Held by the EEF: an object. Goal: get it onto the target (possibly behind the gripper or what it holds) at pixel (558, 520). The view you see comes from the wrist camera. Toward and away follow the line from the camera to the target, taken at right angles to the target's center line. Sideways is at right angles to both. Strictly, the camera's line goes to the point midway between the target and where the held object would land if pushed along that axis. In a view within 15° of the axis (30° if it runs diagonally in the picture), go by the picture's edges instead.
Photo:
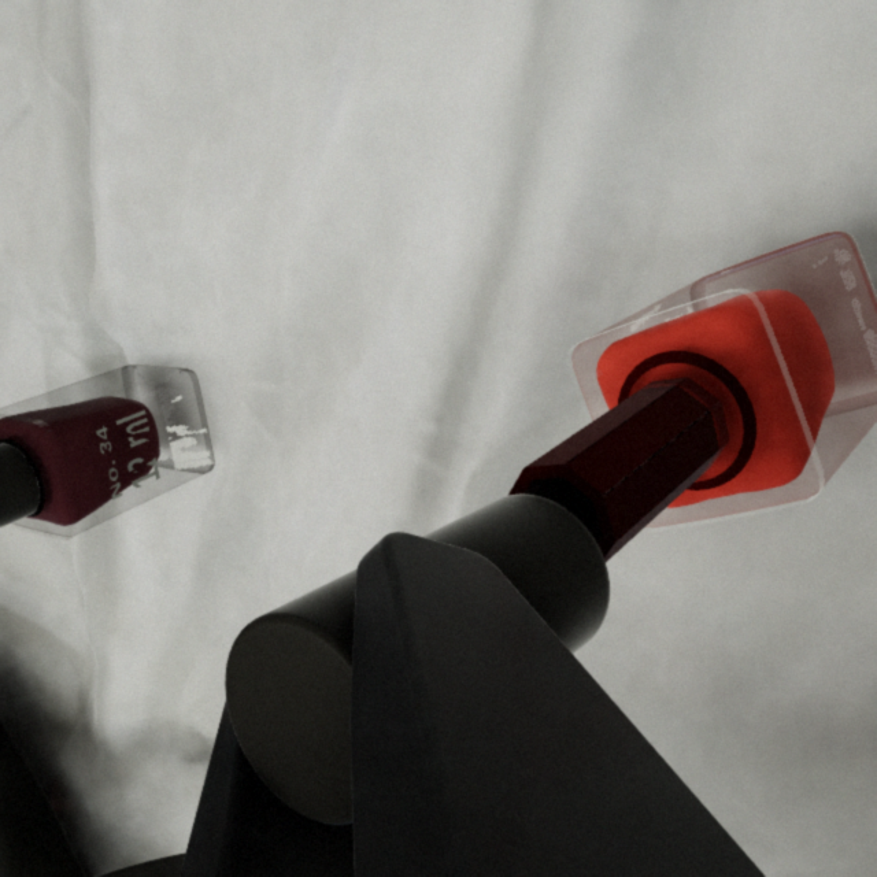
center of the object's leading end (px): (535, 574)
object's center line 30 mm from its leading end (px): (340, 697)
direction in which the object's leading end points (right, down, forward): [0.58, -0.22, 0.78]
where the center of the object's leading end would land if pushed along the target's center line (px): (554, 558)
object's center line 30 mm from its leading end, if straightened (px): (344, 734)
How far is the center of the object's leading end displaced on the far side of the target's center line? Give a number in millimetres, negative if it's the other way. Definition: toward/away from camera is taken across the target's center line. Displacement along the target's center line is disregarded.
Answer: 3.5
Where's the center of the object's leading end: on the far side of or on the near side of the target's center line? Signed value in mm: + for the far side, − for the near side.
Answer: 3.5
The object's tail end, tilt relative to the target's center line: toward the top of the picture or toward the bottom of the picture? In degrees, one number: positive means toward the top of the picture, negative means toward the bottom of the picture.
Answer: 5
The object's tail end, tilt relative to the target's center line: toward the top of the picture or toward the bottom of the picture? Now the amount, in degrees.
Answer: up, 5°
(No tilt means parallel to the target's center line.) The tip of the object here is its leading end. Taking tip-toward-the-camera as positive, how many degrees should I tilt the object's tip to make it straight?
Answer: 4 degrees
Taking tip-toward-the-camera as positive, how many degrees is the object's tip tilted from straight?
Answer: -4 degrees
